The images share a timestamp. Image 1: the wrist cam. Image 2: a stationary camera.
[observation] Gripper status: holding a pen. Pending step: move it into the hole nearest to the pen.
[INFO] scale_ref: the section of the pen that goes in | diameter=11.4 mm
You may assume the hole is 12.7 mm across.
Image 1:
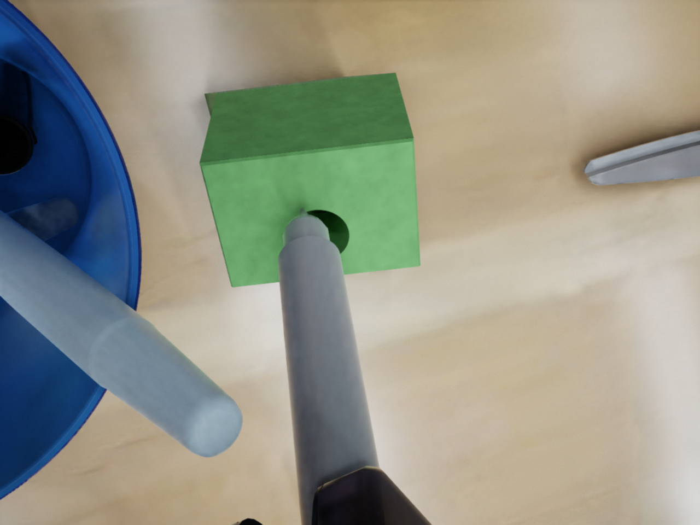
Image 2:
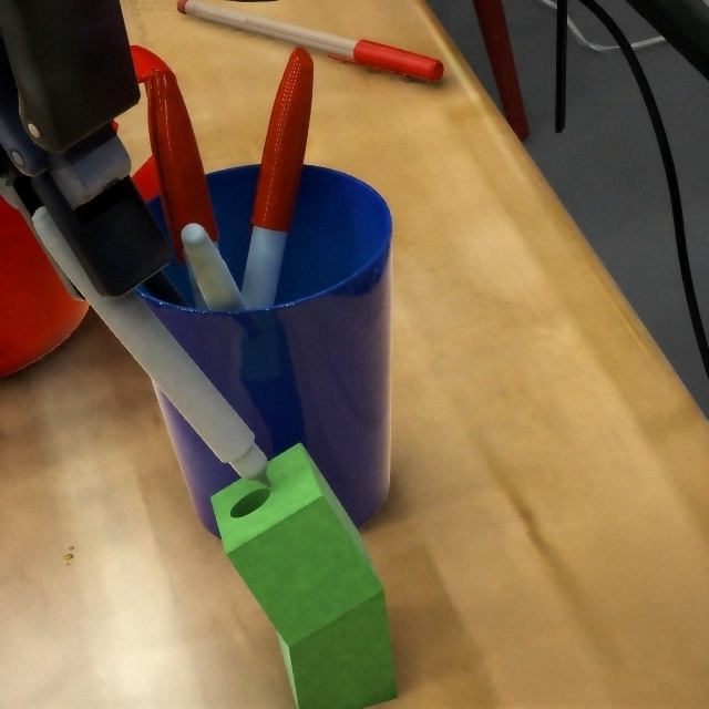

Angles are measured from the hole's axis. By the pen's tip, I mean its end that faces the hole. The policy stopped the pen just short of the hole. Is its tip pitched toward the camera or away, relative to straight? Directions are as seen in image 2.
Its tip is pitched away from the camera.
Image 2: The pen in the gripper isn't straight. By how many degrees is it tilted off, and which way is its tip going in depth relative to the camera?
4°, tip away from the camera
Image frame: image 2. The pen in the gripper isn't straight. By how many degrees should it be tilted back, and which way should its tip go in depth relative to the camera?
4°, tip toward the camera
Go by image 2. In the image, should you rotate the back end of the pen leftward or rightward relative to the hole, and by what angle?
Rightward, 6°
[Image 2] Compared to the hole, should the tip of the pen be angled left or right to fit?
Left.
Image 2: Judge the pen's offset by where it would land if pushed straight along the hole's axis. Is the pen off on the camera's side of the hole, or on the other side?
the other side
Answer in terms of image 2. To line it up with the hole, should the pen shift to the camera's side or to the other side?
the camera's side
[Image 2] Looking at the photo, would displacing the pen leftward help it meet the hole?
Yes
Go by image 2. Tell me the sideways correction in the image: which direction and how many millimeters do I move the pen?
Left, 7 mm
